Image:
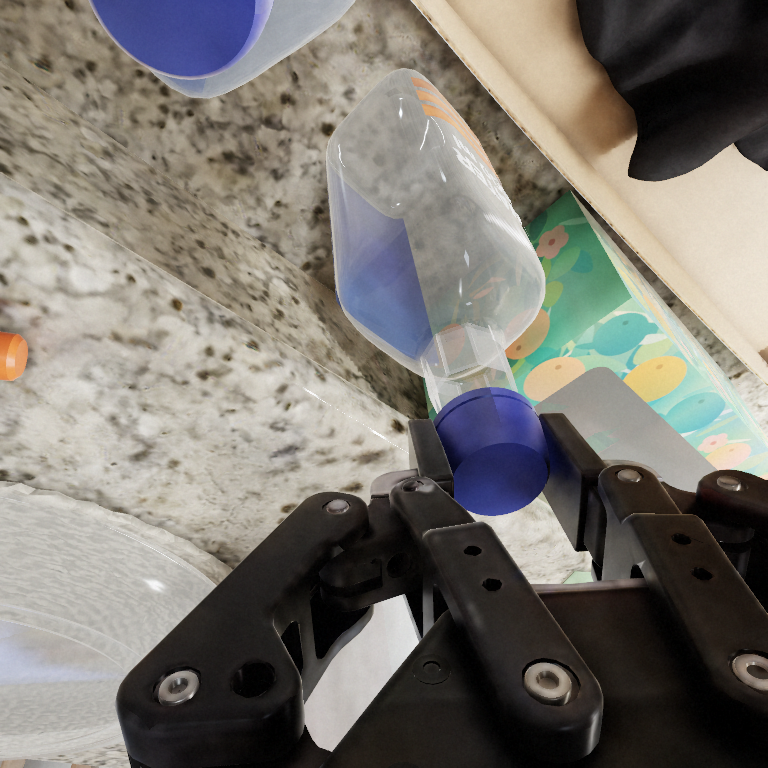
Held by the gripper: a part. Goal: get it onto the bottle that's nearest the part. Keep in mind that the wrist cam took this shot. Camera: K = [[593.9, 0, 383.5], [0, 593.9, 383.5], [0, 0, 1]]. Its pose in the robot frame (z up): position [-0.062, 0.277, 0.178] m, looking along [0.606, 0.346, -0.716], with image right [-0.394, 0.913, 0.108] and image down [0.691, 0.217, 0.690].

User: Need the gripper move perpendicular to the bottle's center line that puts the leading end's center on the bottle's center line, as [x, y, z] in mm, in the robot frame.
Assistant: [-6.7, -5.3, 0.0]

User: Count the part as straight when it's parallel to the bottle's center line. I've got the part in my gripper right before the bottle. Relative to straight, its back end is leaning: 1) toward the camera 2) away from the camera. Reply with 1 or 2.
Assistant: 1

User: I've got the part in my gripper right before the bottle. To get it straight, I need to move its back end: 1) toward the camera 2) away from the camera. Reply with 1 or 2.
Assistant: 2

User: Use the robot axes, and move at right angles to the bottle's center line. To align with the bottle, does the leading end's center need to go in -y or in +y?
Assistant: -y

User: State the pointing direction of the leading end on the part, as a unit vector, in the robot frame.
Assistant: [0.17, 0.12, -0.98]

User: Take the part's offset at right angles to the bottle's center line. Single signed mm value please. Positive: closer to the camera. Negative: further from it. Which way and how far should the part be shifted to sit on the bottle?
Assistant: 8.6

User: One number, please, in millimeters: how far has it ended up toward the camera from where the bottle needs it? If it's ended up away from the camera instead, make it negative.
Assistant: -8.6 mm

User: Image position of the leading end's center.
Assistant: (483, 431)

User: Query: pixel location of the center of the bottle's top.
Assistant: (473, 394)

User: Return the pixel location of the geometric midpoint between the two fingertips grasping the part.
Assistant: (484, 449)

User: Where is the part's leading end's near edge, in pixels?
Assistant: (469, 387)

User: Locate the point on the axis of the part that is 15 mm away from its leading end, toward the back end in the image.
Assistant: (494, 464)

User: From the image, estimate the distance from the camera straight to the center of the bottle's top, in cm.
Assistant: 17.3 cm

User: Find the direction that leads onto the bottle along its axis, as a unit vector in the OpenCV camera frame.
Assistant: [-0.11, -0.69, 0.72]

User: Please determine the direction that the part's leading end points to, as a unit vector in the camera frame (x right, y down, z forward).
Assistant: [-0.06, -0.53, 0.85]

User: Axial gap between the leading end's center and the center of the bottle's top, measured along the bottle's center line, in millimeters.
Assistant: 7.0 mm

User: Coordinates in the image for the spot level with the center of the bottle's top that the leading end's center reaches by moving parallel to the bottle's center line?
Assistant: (478, 413)

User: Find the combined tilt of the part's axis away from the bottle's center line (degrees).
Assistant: 12
